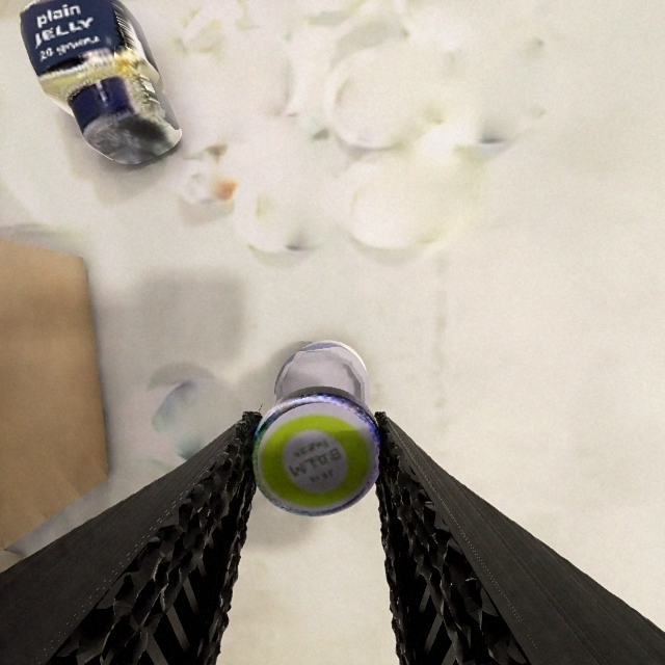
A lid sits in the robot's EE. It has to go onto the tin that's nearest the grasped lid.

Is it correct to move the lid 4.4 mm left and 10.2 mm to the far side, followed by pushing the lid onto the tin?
No. That move goes the wrong way. Tilt the lid's back end 7° left and 5° to the near side, pivoting on its leading end. Move the lid 4.4 mm left and 10.2 mm to the near side. Then push it straight on.
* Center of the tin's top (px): (319, 396)
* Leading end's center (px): (317, 446)
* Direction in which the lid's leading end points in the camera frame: [-0.02, -0.17, 0.99]
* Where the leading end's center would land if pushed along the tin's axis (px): (323, 424)
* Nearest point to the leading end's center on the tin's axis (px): (313, 413)
